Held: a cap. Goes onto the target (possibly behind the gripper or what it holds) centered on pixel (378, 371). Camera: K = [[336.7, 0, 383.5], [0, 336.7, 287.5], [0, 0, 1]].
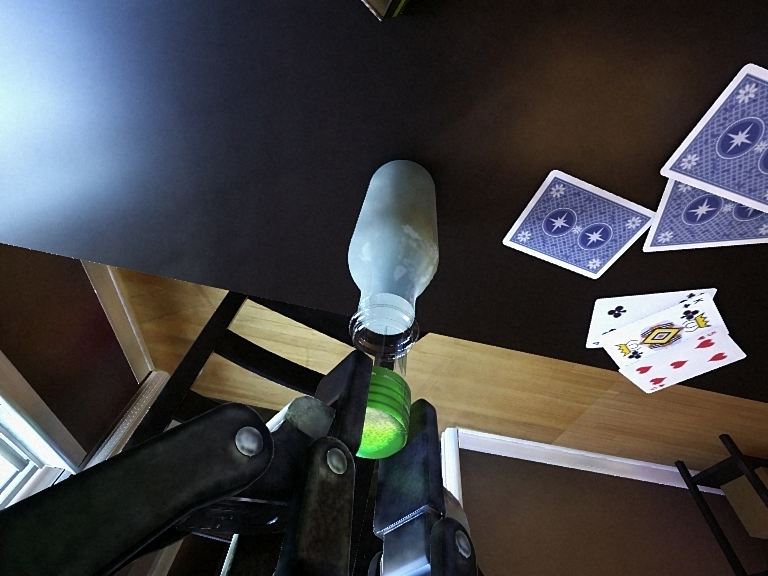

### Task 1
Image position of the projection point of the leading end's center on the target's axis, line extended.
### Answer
(376, 390)
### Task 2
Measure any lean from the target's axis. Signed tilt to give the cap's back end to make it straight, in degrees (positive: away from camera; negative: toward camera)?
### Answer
+8°
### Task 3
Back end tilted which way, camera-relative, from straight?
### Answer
Toward the camera.
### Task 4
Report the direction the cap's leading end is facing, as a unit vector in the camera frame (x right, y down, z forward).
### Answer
[0.12, -0.51, 0.85]
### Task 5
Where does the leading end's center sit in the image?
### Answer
(375, 391)
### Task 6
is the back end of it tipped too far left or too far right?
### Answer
left
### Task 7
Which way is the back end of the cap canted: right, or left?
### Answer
It's canted left.
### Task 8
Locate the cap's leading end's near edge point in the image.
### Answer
(378, 365)
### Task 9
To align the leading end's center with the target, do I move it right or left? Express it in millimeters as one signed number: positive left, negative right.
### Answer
-0.3
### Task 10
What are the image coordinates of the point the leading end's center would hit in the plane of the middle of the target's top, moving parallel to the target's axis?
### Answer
(377, 372)
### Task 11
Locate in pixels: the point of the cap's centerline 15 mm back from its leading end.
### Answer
(368, 428)
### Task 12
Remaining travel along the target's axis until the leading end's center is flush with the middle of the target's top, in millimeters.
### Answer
8.3 mm
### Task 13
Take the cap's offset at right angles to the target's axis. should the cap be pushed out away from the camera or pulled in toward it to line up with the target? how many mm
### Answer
pulled in toward the camera, 1.0 mm
